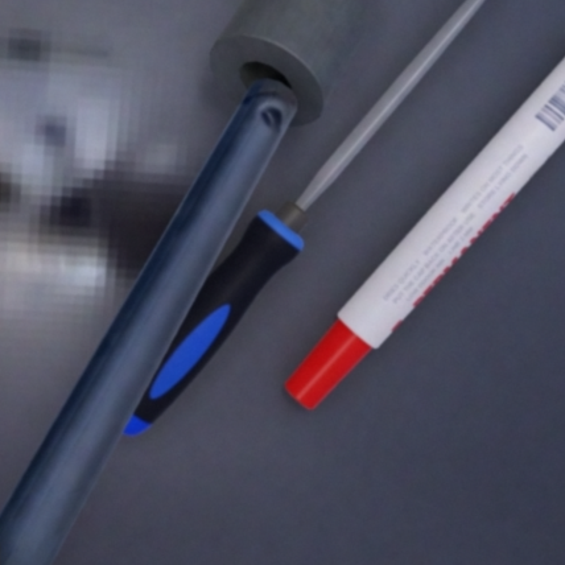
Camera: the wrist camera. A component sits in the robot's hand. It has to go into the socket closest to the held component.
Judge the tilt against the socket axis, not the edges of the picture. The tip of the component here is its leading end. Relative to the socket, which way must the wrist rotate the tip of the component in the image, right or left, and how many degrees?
Right, 2 degrees
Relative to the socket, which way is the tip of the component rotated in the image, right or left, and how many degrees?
Left, 2 degrees
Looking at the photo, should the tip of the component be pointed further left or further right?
It should be pointed further right.
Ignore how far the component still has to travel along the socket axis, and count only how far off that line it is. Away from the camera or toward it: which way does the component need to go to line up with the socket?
toward
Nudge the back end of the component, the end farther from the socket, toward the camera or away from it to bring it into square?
Away from it
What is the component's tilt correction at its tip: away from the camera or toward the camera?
The tip needs 7° toward the camera.
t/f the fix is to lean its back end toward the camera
false
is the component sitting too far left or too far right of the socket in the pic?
too far right
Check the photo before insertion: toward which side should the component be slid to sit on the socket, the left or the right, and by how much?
The left, 4.0 mm
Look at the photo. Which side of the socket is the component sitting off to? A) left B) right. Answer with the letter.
B
